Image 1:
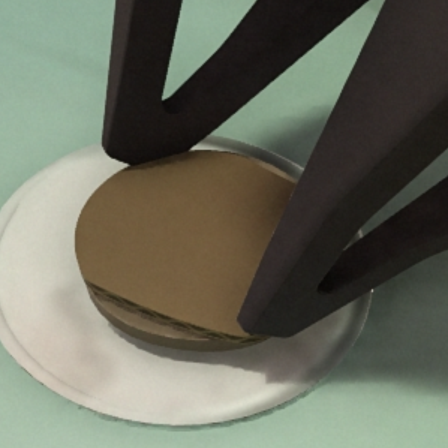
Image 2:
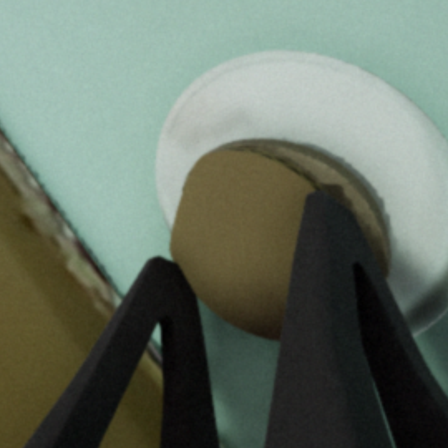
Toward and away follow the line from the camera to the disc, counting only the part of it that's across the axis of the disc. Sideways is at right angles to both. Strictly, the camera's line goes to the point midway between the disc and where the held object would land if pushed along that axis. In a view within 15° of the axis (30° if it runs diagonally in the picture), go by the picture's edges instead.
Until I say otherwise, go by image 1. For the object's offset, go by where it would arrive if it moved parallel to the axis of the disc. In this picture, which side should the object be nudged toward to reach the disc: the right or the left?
It should be nudged toward the left.
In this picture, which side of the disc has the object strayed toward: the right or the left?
It has strayed toward the right.
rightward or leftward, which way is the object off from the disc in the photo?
rightward
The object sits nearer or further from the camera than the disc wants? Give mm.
Nearer, 4.5 mm.
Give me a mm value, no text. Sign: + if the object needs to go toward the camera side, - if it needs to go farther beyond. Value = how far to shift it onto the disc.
-4.5
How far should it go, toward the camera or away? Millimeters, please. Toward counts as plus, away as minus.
-4.5 mm
